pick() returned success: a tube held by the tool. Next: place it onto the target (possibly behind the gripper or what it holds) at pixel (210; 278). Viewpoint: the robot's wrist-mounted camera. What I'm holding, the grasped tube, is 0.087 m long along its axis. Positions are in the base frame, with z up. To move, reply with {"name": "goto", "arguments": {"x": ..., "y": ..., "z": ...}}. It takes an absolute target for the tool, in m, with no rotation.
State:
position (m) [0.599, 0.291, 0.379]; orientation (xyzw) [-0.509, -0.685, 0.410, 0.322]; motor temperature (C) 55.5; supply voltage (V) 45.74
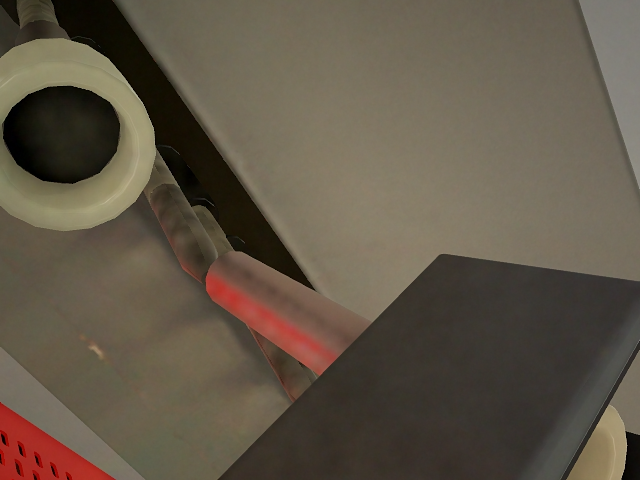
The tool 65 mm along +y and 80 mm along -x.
{"name": "goto", "arguments": {"x": 0.519, "y": 0.356, "z": 0.379}}

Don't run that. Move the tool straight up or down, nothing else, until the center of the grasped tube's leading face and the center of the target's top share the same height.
{"name": "goto", "arguments": {"x": 0.599, "y": 0.291, "z": 0.376}}
